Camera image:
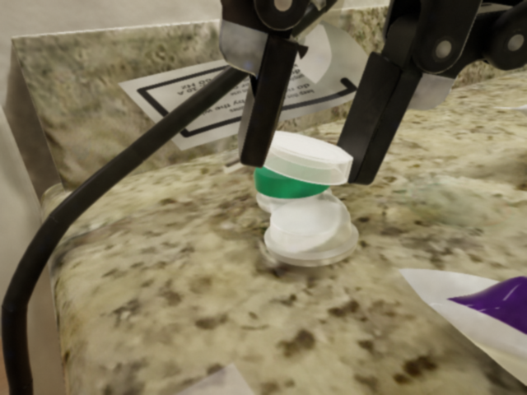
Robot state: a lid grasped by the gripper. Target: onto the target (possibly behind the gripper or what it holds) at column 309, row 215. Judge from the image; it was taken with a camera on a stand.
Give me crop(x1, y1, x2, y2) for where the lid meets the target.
crop(210, 100, 380, 270)
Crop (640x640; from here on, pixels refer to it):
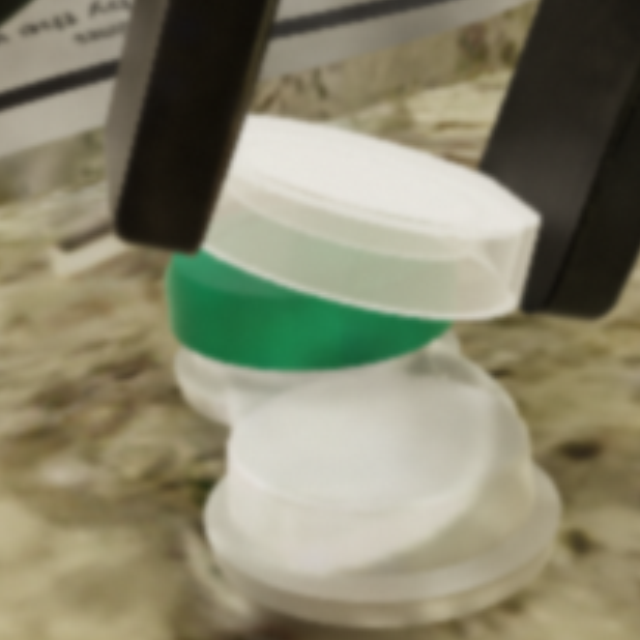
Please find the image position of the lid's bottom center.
(340, 248)
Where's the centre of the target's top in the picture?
(375, 432)
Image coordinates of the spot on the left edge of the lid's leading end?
(161, 203)
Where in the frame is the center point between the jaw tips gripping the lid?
(340, 247)
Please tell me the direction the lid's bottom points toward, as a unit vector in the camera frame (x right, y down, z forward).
[-0.23, 0.91, 0.35]
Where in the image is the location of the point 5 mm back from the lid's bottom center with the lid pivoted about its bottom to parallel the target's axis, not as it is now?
(337, 194)
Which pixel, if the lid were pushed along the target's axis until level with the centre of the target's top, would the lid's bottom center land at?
(349, 416)
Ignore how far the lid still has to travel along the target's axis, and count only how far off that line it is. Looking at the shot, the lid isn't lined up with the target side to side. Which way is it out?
Left
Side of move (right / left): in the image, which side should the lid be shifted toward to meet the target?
Right
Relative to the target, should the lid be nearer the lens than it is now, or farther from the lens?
Nearer
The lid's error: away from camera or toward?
Away from the camera.
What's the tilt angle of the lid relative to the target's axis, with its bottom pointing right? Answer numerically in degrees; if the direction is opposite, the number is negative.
-18
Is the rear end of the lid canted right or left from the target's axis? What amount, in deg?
right, 18°
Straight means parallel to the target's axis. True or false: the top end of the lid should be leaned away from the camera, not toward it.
False
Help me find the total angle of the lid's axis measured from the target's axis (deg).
19°
